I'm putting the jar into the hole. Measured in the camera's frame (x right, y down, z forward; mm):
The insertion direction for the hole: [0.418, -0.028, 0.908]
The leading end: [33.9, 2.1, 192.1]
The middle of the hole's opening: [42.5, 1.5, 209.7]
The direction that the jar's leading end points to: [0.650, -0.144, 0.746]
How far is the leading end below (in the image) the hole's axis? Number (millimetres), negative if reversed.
0.1

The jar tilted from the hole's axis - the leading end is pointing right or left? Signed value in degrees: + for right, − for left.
16

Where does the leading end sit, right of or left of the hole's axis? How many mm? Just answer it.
0.4 mm left

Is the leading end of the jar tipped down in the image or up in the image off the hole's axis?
up
